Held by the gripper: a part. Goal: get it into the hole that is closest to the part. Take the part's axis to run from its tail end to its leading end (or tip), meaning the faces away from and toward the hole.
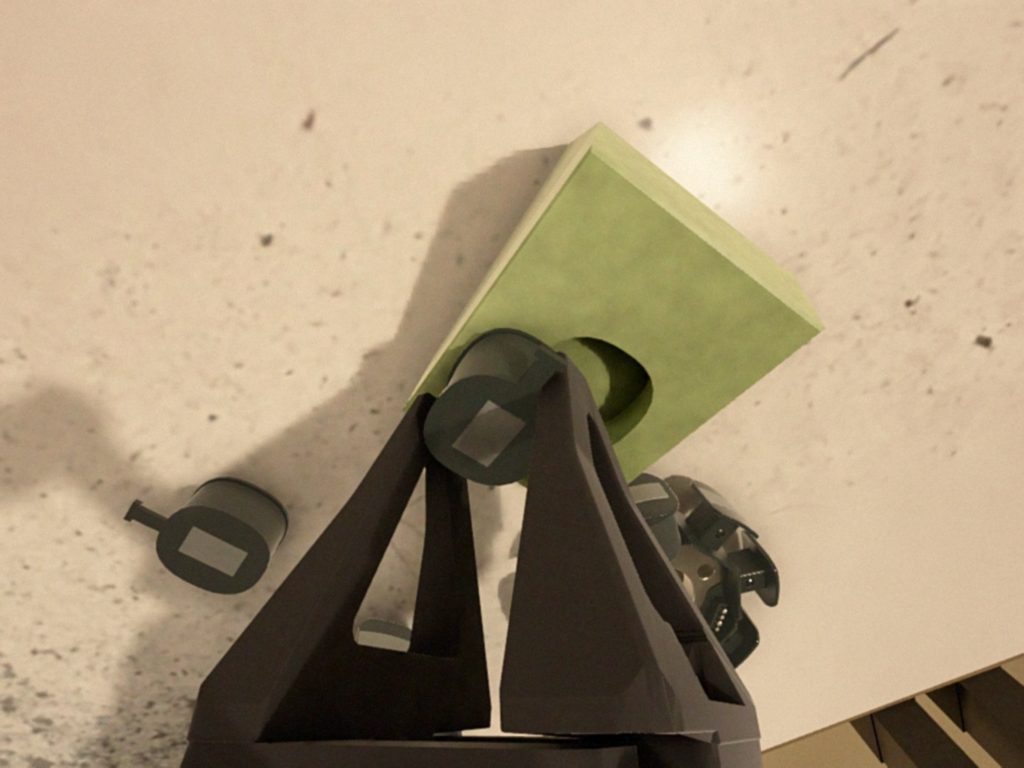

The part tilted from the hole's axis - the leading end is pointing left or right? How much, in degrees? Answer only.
1 degree right

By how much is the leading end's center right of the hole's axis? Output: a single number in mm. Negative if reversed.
-19.3

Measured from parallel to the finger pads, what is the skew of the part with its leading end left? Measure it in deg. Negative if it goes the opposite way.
0

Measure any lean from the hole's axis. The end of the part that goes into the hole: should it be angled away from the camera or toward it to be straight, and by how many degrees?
Away from the camera, 2°

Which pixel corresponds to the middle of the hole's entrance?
(580, 400)

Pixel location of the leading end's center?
(506, 383)

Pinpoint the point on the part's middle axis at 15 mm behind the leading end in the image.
(493, 420)

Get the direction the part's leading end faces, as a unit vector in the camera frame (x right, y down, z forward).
[0.21, -0.58, 0.79]

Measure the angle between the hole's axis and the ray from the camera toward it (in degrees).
36

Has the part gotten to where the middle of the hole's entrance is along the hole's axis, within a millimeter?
Yes

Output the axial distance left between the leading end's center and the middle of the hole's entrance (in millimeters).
0.4

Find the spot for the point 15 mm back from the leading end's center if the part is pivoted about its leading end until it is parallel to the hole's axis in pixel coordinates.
(494, 419)
